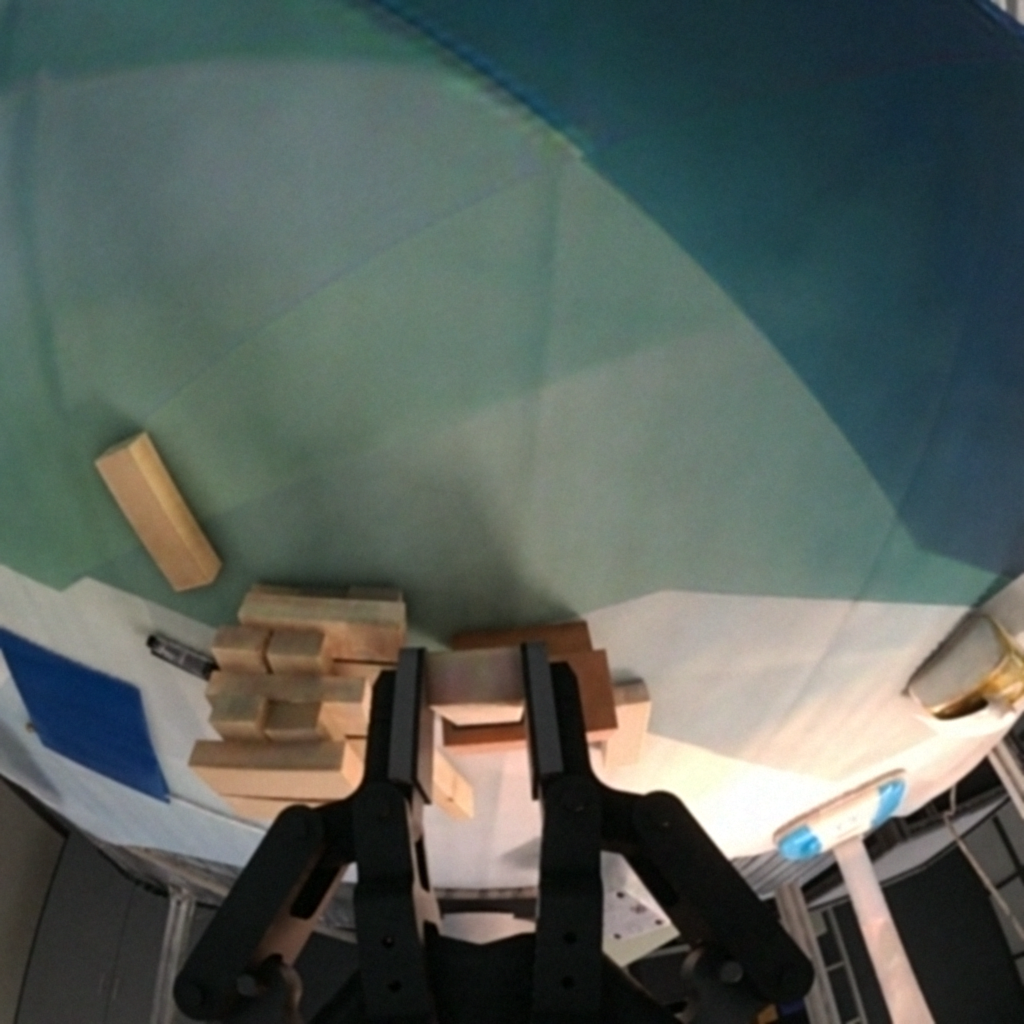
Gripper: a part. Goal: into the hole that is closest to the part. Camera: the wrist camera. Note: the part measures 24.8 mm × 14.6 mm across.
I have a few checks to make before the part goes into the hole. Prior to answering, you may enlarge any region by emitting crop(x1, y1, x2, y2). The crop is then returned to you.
crop(430, 590, 590, 750)
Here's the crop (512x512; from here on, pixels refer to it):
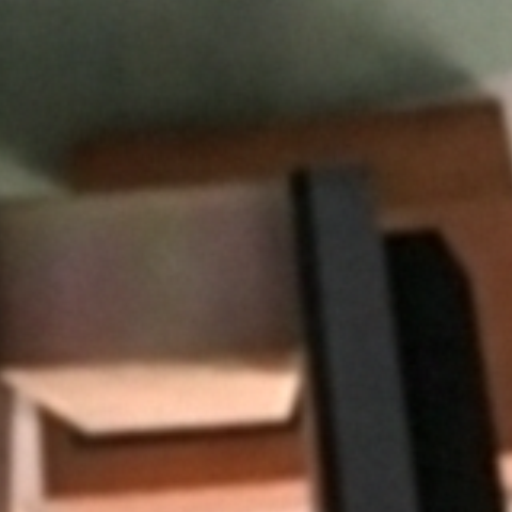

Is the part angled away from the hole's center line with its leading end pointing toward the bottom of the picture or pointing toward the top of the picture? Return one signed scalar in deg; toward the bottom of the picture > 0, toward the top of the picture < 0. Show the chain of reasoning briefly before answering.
Leading end at [181, 367]
50 mm back along its center line: [158, 316]
If it were straight, that would be at [134, 266]
The difference has a component of 48.5 px toward the bottom of the picture
At about 10.21 px/mm, that's 48.5 / 10.21 = 4.8 mm
Its rear end leans asin(4.8 / 50) = 6° that way, so its leading end points toward the top of the picture
Answer: -6

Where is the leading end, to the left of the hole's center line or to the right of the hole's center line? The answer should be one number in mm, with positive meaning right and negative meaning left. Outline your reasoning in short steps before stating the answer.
Leading end at [181, 367], hole at [189, 369]
Gap along the axis ≈ 2.7 mm
Pushed straight in, it lands at [183, 371]
Its miss has a component of 5.7 px left
Scale that way ≈ 8.1 px/mm
Offset = 5.7 / 8.1 = 0.7 mm
Answer: -0.7

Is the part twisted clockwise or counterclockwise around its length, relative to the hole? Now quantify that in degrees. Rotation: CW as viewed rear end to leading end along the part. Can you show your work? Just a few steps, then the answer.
Across its leading end, its midline runs from [80, 373] to [283, 359]
Matched to the hole, that would run from [80, 374] to [283, 358]
So it's rolled about 1° clockwise
Answer: clockwise, 1°

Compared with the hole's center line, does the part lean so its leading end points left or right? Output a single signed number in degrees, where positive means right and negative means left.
-3
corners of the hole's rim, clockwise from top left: [81, 317], [288, 298], [301, 421], [89, 439]
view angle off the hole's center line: 12°
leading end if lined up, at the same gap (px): [187, 365]
